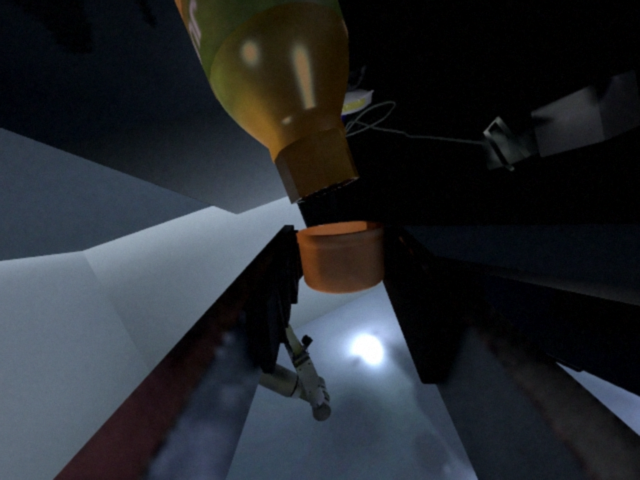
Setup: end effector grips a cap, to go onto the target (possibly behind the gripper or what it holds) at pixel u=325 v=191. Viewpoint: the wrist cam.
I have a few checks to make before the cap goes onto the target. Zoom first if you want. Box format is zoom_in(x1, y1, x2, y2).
zoom_in(270, 130, 440, 300)
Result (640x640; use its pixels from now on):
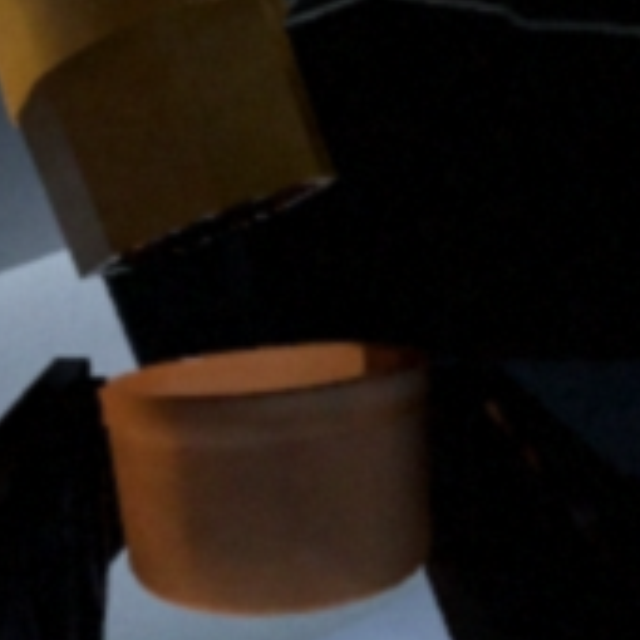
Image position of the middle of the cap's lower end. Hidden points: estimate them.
(259, 368)
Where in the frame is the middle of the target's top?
(208, 230)
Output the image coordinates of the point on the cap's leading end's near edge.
(267, 395)
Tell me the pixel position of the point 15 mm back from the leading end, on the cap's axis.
(273, 516)
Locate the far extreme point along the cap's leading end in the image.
(253, 349)
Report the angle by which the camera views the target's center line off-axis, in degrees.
86 deg
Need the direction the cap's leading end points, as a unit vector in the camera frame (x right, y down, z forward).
[-0.11, -0.98, -0.19]
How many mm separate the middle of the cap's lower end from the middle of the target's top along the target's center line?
13.8 mm
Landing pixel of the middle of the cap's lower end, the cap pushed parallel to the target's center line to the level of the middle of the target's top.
(208, 230)
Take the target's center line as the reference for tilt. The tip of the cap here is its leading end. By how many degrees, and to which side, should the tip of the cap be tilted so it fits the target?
14° to the left
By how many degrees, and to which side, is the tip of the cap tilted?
14° to the right
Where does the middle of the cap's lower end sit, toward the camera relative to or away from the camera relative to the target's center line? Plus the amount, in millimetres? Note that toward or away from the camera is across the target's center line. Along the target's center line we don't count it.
Hard to tell from this view: somewhere between 6.0 mm toward and 15.0 mm away. I'd look again from closer, or from another side.
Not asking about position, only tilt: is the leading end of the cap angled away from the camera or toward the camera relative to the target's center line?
toward
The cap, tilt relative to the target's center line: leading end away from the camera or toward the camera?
toward
